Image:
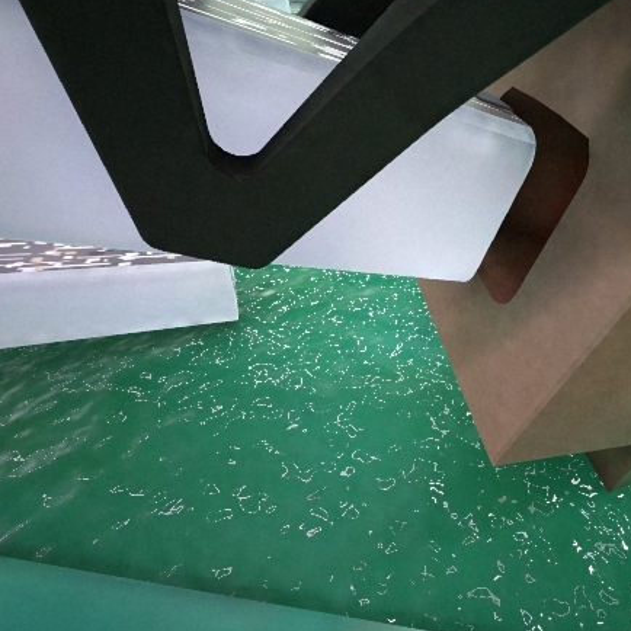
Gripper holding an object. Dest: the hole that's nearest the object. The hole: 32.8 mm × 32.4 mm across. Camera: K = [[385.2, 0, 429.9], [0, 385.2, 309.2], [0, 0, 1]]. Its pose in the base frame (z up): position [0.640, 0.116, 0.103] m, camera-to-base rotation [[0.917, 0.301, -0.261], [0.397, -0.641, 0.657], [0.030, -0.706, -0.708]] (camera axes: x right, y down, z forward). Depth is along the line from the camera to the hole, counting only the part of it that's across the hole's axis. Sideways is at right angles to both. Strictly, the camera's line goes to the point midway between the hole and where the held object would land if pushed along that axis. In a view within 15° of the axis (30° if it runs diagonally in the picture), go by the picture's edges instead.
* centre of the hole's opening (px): (504, 195)
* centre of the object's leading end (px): (468, 182)
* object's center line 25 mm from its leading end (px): (344, 153)
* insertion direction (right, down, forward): [0.91, 0.04, 0.42]
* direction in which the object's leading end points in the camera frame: [0.89, 0.05, 0.46]
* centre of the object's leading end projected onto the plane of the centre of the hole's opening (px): (487, 186)
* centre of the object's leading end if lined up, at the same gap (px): (484, 191)

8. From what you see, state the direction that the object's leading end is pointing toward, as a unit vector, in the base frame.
[0.71, 0.62, -0.33]

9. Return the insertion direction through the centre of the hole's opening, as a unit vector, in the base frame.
[0.73, 0.61, -0.30]

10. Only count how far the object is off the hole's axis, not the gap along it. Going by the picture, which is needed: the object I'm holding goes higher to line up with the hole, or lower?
lower

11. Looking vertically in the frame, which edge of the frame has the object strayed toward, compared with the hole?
The top edge

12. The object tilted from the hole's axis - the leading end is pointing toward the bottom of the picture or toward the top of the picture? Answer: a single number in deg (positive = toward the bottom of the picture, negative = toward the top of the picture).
1

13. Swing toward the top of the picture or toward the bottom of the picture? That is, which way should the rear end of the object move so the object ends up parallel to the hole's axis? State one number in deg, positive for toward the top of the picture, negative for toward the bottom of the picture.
-1

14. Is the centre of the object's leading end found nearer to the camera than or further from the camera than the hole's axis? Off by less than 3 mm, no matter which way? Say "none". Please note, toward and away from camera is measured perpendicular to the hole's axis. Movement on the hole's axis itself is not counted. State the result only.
further

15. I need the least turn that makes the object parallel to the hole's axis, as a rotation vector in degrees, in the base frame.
[1, -2, -1]

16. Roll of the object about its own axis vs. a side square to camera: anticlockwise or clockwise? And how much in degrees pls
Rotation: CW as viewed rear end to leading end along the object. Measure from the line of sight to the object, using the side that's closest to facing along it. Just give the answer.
20° clockwise

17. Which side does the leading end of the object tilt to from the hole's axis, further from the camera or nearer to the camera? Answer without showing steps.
further

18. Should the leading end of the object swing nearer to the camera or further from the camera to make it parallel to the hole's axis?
nearer

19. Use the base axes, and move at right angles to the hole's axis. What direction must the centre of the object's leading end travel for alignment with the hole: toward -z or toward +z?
+z
